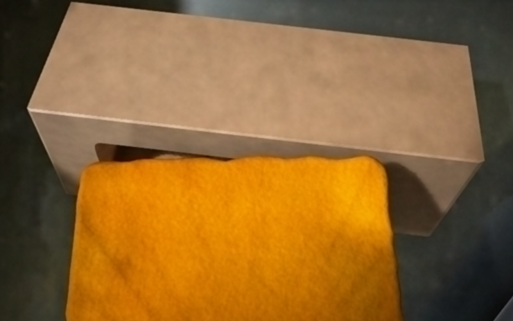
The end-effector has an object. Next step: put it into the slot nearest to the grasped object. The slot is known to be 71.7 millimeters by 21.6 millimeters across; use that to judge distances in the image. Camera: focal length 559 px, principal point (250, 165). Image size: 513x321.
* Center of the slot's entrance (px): (223, 178)
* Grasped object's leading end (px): (234, 168)
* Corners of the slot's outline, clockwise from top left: (92, 141), (355, 172), (340, 210), (106, 183)
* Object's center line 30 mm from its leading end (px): (236, 293)
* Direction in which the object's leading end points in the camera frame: [-0.03, -0.93, 0.36]
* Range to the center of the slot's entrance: 16.0 cm
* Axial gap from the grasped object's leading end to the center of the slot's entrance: 10.5 mm
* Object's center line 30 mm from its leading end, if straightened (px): (217, 285)
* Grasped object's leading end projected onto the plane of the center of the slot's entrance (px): (239, 133)
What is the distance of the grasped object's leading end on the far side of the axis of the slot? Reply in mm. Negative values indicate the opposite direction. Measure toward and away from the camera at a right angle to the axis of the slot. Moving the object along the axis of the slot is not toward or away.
-22.7
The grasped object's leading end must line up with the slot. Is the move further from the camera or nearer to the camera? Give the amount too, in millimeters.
Further, 22.7 mm
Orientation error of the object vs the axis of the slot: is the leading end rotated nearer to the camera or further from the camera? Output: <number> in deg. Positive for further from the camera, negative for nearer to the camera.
-11.2
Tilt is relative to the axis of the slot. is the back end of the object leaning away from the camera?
yes
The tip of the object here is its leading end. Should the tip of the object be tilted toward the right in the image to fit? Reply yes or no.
yes
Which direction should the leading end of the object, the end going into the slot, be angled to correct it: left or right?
right
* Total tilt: 14.2 deg
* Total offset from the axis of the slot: 22.9 mm
